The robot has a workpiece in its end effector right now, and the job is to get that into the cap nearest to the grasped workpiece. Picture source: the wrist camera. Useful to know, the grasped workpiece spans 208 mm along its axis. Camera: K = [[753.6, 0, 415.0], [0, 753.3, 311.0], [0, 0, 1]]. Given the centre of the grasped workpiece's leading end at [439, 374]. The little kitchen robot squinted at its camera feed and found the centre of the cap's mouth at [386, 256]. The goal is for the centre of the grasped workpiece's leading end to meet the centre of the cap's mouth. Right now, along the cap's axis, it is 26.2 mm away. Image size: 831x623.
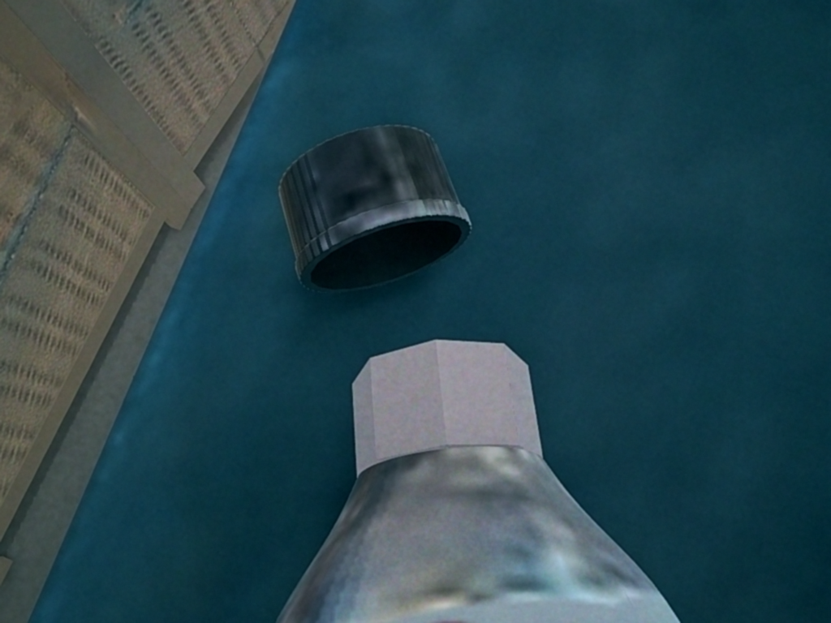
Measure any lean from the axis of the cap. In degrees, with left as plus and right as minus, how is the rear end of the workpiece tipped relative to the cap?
+12°

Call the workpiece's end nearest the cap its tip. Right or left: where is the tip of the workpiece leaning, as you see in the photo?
right

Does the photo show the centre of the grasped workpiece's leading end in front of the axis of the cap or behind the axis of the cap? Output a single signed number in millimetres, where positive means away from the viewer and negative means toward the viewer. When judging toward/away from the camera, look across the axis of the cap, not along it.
-14.0

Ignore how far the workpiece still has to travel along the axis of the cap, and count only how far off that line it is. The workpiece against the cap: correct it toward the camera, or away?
away

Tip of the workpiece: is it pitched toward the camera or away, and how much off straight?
Away, 12°

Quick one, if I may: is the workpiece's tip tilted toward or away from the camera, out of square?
Away
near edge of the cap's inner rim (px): [377, 230]
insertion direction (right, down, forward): [-0.31, -0.92, 0.24]
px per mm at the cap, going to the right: 5.4
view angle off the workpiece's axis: 69 degrees
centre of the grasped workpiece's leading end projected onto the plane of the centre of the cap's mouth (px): [389, 227]
